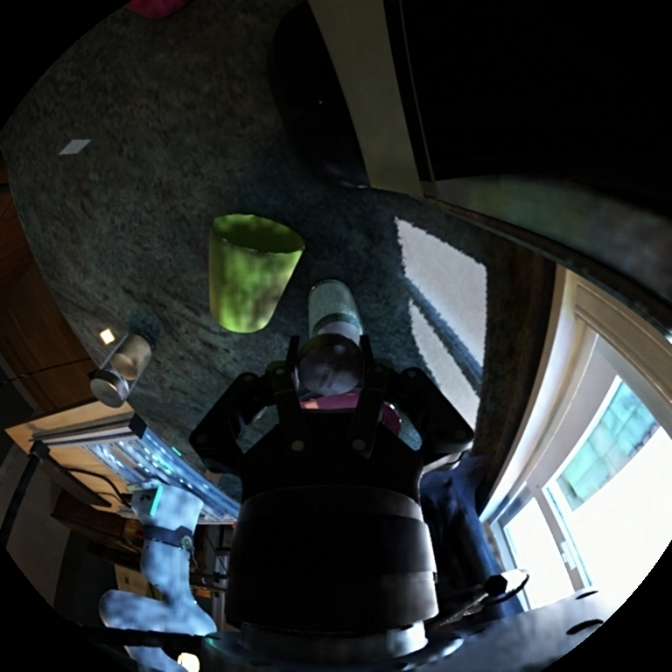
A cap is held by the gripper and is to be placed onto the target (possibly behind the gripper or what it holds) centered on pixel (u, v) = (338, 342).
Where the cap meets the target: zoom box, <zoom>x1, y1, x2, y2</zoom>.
<zoom>260, 280, 400, 420</zoom>
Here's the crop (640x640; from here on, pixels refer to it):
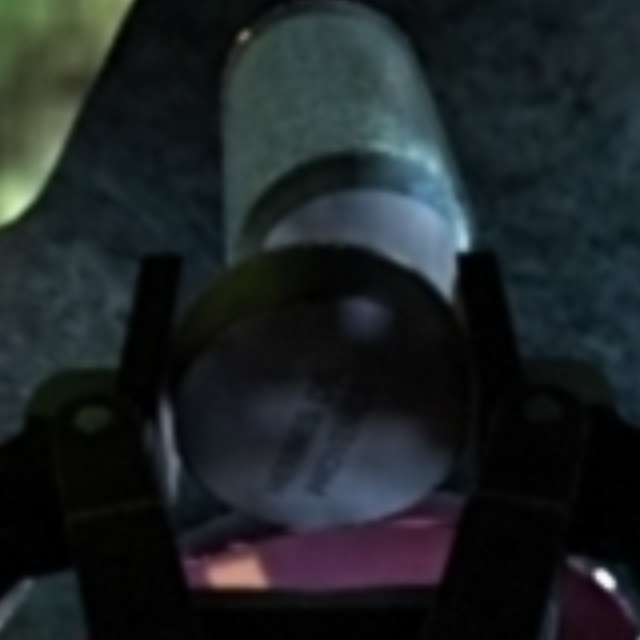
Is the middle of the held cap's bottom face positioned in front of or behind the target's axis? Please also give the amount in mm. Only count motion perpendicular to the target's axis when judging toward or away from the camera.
in front, 2.8 mm
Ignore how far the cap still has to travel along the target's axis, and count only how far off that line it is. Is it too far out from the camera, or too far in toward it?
Too far in toward the camera, 2.8 mm.
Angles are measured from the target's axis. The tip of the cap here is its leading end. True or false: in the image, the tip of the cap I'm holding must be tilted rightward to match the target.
False
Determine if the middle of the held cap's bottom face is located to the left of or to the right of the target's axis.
left
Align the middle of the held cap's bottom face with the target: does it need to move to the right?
yes
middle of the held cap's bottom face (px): (318, 363)
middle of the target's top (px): (359, 286)
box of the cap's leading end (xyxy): [172, 238, 464, 471]
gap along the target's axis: 22.4 mm
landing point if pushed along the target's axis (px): (308, 280)
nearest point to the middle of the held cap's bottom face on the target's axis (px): (374, 369)
